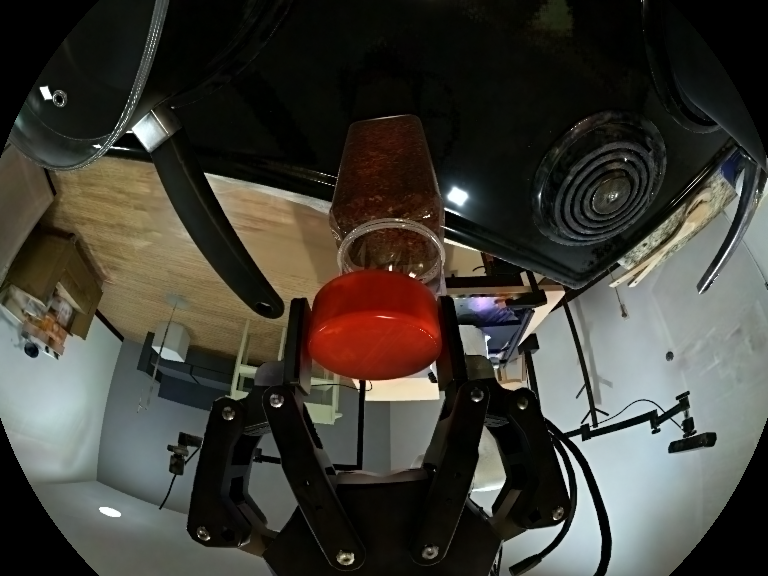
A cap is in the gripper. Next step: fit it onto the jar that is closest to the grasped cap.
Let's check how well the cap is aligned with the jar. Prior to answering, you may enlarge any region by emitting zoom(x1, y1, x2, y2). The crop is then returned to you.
zoom(280, 250, 530, 500)
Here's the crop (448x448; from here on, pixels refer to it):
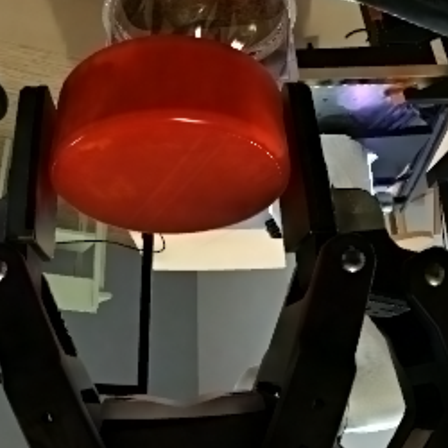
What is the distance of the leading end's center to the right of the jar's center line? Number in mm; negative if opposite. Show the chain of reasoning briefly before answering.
Leading end at [169, 113], jar at [200, 85]
Gap along the axis ≈ 7.1 mm
Pushed straight on, it lands at [169, 89]
Its miss has a component of 31.1 px left
Scale that way ≈ 3.88 px/mm
Offset = 31.1 / 3.88 = 8.0 mm
Answer: -8.0
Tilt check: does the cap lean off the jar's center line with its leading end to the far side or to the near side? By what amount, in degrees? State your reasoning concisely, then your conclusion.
If it were straight, the cap would be seen about 62° from end-on
It's seen about 53° from end-on
Its tail end leans 62 - 53 = 9° to the near side, so its leading end points to the far side
Answer: far side, 9°
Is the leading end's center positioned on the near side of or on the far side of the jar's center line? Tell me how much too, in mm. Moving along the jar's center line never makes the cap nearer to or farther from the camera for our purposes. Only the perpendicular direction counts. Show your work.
Leading end at [169, 113], jar at [200, 85]
Gap along the axis ≈ 7.1 mm
Pushed straight on, it lands at [169, 89]
Its miss has a component of 3.6 px to the far side
Scale that way ≈ 2.02 px/mm
Offset = 3.6 / 2.02 = 1.8 mm
Answer: far side, 1.8 mm
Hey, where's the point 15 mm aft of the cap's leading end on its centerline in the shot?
[169, 164]
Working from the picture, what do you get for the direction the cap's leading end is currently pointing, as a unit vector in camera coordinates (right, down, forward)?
[-0.02, -0.74, 0.67]
